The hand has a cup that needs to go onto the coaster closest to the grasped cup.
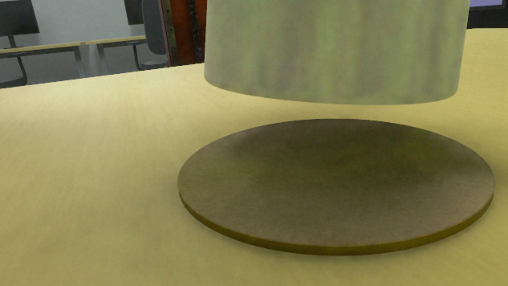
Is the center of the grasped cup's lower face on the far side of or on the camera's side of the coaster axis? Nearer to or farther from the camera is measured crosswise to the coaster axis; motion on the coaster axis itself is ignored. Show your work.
Bottom at [322, 83], coaster at [322, 158]
Gap along the axis ≈ 23.3 mm
Pushed straight on, it lands at [323, 143]
Its miss has a component of 14.7 px away from the camera
Scale that way ≈ 0.97 px/mm
Offset = 14.7 / 0.97 = 15.2 mm
Answer: Far side

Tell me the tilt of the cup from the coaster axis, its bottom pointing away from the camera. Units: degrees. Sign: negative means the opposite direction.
-3

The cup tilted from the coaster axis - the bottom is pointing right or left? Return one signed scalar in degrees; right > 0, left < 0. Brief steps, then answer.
Bottom at [322, 83]
20 mm back along its center line: [327, 25]
If it were straight, that would be at [321, 25]
The difference has a component of 6.4 px right
At about 2.95 px/mm, that's 6.4 / 2.95 = 2.2 mm
Its tail end leans asin(2.2 / 20) = 6° that way, so its bottom points left
Answer: -6
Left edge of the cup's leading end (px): [209, 77]
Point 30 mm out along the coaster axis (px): [320, 71]
